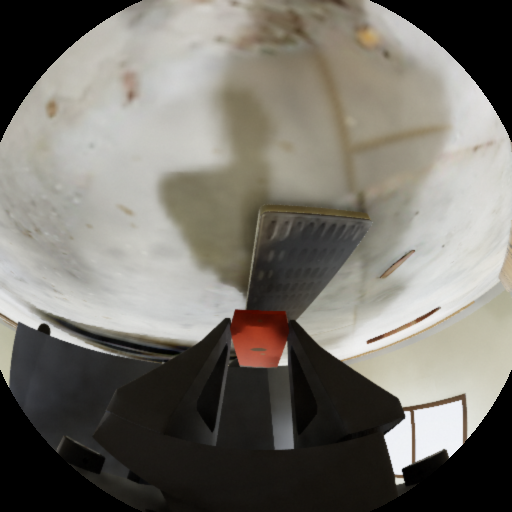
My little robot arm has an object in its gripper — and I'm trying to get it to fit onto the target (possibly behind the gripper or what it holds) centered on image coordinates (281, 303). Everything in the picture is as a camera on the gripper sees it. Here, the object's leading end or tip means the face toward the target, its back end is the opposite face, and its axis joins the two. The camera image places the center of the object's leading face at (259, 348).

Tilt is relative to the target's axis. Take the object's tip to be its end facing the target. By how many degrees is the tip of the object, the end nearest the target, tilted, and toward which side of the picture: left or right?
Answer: 6° to the right
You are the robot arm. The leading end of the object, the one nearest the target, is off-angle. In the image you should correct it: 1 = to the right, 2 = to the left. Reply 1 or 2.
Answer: 2
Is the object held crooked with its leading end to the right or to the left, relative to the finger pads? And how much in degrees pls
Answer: Hard to tell from this view: probably between 16 degrees left and 63 degrees right. I'd look again from closer, or from another side.
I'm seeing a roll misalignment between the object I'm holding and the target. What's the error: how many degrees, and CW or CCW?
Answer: 6° CCW
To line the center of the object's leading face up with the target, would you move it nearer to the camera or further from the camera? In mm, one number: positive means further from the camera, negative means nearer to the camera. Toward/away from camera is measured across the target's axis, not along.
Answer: -8
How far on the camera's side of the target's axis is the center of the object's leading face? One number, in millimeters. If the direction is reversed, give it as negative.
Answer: -8
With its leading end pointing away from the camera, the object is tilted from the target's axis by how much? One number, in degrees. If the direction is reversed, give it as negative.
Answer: +12
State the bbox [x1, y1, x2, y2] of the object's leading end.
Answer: [230, 309, 289, 366]
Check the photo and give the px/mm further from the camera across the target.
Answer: 0.5
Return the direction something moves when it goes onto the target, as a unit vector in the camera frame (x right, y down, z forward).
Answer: [-0.07, -0.81, 0.59]
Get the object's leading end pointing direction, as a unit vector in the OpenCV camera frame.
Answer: [0.05, -0.67, 0.74]
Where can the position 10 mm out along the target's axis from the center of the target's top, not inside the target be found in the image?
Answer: (283, 316)
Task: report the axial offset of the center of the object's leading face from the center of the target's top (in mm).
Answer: 29
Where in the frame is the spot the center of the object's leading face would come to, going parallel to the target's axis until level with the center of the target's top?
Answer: (256, 310)
